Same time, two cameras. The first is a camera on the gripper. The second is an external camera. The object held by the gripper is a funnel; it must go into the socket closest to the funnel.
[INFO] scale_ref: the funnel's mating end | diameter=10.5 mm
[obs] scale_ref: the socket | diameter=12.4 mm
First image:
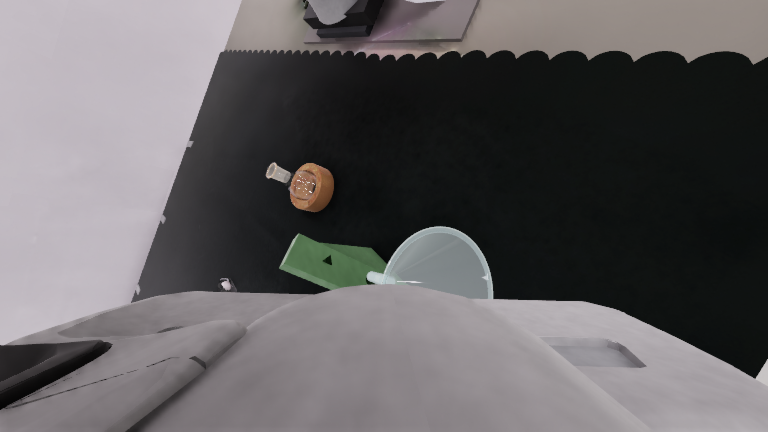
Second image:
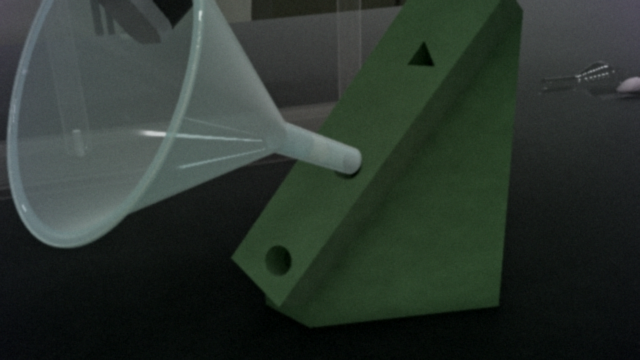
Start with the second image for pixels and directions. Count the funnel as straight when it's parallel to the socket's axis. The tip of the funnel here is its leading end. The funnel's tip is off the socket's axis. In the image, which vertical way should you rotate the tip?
Up
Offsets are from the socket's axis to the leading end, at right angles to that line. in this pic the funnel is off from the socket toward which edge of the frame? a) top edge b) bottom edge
a
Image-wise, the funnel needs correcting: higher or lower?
Lower
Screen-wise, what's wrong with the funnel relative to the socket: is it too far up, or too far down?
It's too far up on the screen.
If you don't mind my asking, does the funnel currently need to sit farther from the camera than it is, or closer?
farther
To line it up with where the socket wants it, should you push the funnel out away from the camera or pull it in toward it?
Push out
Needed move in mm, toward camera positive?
-3 mm
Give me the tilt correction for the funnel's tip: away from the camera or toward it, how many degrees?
Away from the camera, 14.7°
